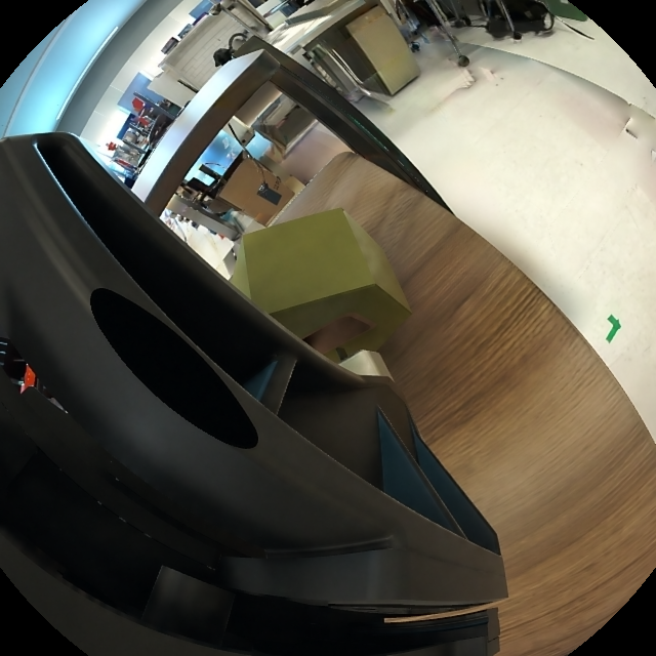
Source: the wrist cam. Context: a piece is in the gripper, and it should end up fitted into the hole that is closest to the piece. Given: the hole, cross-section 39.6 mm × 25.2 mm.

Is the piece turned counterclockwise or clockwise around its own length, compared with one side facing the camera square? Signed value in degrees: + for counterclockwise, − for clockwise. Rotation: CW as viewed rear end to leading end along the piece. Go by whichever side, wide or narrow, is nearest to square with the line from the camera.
27.8
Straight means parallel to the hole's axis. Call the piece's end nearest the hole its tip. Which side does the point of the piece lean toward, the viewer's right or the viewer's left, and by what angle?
The viewer's left, 8.5°
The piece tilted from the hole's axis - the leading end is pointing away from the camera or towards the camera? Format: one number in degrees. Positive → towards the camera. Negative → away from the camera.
-1.3
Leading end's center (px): (329, 355)
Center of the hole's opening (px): (325, 340)
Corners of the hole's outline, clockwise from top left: (277, 353), (347, 314), (373, 327), (310, 359)
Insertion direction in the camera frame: [-0.26, -0.88, 0.40]
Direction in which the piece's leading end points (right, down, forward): [-0.40, -0.82, 0.41]
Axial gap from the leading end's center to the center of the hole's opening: 8 mm
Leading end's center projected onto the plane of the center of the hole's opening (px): (324, 340)
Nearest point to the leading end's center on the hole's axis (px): (330, 355)
